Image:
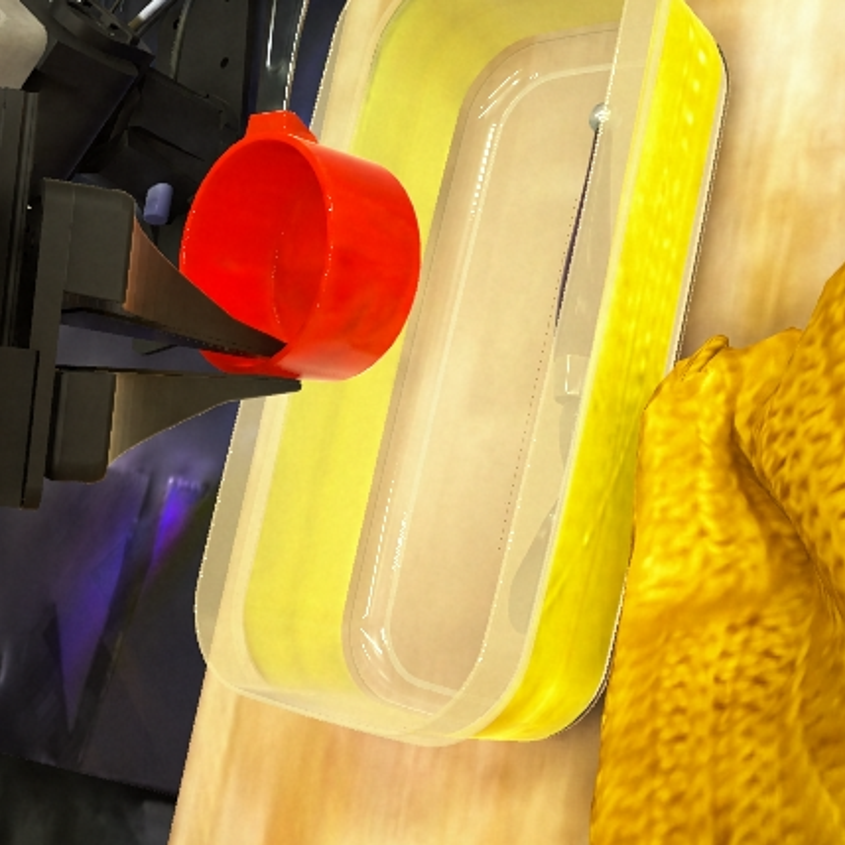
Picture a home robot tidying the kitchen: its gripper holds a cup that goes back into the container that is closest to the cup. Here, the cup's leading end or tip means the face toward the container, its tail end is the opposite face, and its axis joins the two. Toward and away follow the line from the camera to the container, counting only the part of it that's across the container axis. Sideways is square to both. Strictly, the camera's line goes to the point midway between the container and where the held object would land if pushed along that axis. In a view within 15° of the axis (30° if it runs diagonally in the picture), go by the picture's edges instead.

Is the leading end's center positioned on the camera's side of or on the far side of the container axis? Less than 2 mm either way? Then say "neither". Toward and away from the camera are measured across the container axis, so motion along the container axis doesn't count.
neither

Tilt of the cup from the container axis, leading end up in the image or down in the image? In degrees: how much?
up, 12 degrees
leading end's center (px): (346, 271)
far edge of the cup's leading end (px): (283, 238)
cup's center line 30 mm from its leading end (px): (258, 253)
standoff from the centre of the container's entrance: 25.9 mm
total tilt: 12 degrees
